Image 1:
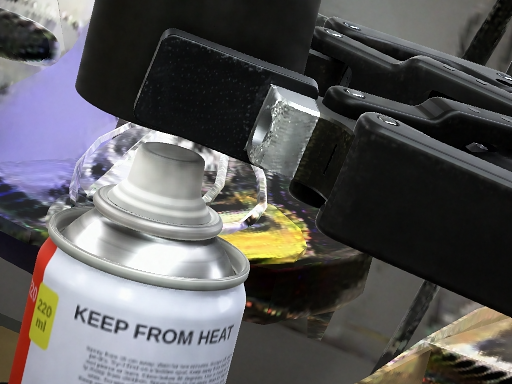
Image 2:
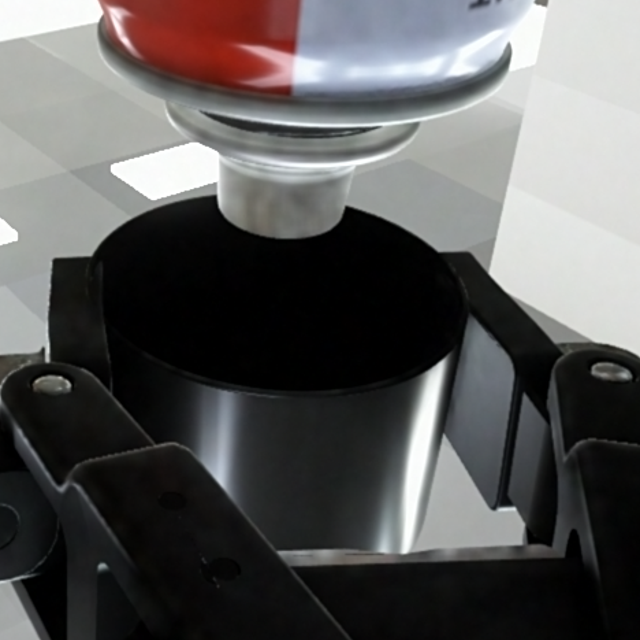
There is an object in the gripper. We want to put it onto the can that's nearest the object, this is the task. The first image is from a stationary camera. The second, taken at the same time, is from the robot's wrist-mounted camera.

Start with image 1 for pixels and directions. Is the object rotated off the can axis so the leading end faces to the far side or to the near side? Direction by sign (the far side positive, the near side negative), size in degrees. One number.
1
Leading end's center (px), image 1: (182, 109)
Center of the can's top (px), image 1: (172, 151)
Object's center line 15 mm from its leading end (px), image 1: (196, 49)
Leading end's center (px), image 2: (272, 278)
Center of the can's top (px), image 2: (280, 211)
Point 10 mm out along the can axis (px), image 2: (273, 274)
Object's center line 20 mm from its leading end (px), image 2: (262, 391)
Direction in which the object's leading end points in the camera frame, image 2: [-0.02, -0.87, -0.50]
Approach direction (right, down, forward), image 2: [0.00, -0.87, -0.49]
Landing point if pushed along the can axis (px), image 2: (279, 211)
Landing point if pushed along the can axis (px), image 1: (172, 151)
